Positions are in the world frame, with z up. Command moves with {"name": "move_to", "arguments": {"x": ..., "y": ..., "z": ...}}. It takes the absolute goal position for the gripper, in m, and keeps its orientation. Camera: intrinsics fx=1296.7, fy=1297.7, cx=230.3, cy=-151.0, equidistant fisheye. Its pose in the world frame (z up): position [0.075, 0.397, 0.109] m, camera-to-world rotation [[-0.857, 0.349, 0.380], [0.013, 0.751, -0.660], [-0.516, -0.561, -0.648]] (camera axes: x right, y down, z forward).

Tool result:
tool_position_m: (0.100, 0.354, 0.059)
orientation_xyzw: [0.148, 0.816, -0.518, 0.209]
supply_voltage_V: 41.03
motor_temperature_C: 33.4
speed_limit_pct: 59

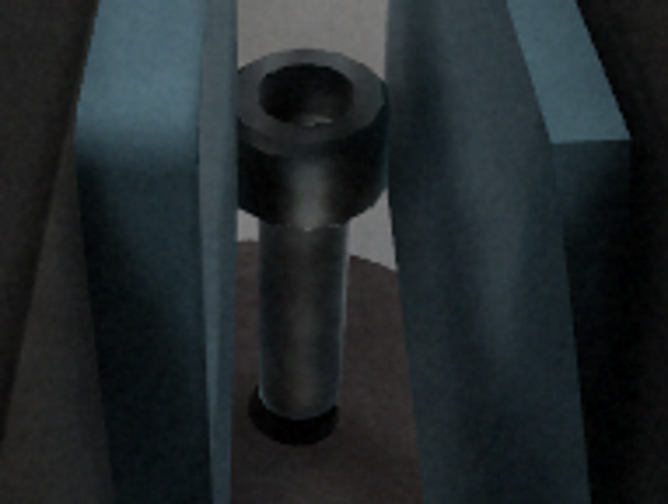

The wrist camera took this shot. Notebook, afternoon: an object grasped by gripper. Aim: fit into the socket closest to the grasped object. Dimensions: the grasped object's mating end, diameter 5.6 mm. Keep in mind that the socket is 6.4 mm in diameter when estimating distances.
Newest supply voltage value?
41.03 V

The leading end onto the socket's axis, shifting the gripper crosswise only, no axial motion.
{"name": "move_to", "arguments": {"x": 0.100, "y": 0.354, "z": 0.059}}
